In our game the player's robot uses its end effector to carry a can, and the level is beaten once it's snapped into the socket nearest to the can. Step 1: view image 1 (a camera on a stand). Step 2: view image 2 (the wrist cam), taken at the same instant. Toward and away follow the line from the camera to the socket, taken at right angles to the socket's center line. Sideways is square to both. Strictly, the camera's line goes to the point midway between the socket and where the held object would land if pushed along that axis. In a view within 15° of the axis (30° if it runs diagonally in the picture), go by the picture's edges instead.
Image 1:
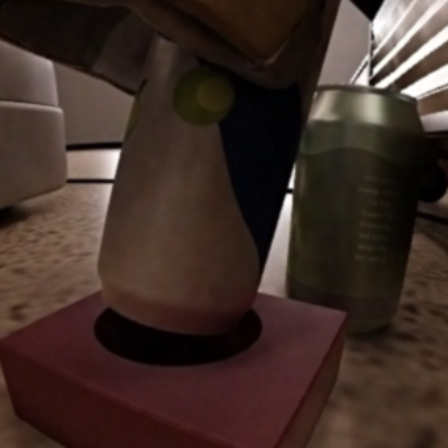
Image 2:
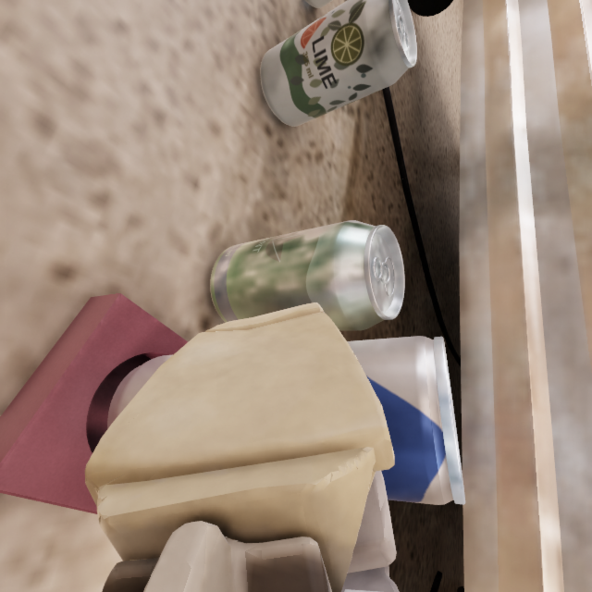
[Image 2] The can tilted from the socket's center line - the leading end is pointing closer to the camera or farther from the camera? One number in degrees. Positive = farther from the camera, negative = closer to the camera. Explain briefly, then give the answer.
Leading end at (150, 412)
50 mm back along its center line: (238, 412)
If it were straight, that would be at (220, 429)
The difference has a component of 15.2 px farther from the camera
At about 1.73 px/mm, that's 15.2 / 1.73 = 8.8 mm
Its rear end leans asin(8.8 / 50) = 10° that way, so its leading end points closer to the camera
Answer: -10
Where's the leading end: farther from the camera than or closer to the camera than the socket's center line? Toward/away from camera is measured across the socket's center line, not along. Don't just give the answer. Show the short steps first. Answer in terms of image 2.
Image 2: leading end at (150, 412), socket at (148, 411)
Image 1: leading end at (170, 305), socket at (177, 320)
Let g be the gap along the axis, d the offset away from image 2's camera, and s the offset downward in image 2
s ≈ 0.4 mm
In image 2 it looks 1.0 mm out along the axis: 0.55 g + 0.84 d = 1.0
In image 1 it looks 5.1 mm out along the axis: 0.9 g - 0.18 d - 0.4 s = 5.1
Solving: g = 5.4 mm, d = -2.3 mm
Answer: closer
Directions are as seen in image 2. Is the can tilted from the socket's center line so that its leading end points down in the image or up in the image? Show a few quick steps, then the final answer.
Leading end at (150, 412)
50 mm back along its center line: (238, 412)
If it were straight, that would be at (220, 429)
The difference has a component of 20.6 px up in the image
At about 2.62 px/mm, that's 20.6 / 2.62 = 7.9 mm
Its rear end leans asin(7.9 / 50) = 9° that way, so its leading end points down in the image
Answer: down
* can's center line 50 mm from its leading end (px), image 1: (207, 157)
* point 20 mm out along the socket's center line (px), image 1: (177, 264)
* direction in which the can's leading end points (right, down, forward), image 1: [-0.26, 0.91, 0.31]
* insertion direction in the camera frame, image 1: [-0.05, 0.90, 0.43]
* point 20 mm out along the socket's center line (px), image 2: (172, 416)
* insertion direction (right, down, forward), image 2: [-0.81, 0.06, 0.59]
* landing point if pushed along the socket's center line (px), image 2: (144, 410)
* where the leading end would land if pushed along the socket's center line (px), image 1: (171, 320)
